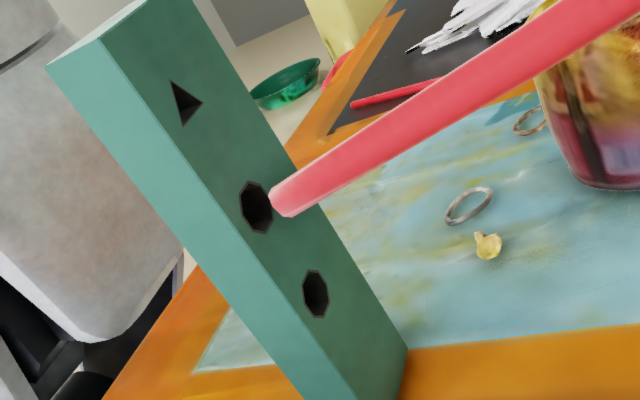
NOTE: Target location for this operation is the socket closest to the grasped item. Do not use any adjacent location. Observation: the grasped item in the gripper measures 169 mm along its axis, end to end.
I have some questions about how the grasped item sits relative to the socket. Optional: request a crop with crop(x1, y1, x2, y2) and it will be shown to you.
crop(210, 110, 380, 280)
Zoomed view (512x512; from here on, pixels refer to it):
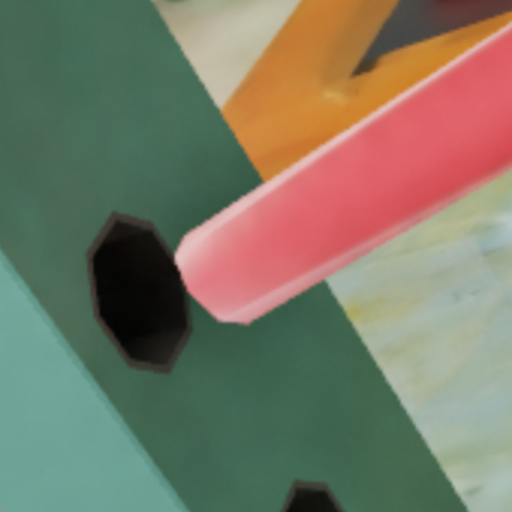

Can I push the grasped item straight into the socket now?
No. Tilt the grasped item's tail end 14° down in the image and 7° farther from the camera, pivoting on its leading end. Then slide it straight in.

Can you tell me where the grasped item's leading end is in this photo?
[212, 282]

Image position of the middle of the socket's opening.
[141, 293]

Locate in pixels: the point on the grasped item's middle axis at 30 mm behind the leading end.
[452, 122]

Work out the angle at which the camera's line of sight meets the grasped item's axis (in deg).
51°

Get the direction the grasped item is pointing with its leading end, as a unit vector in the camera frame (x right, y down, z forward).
[-0.68, 0.43, 0.59]

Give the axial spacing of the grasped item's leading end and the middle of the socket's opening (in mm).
8.9 mm

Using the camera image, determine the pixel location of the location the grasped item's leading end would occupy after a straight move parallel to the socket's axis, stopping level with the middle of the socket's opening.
[134, 303]
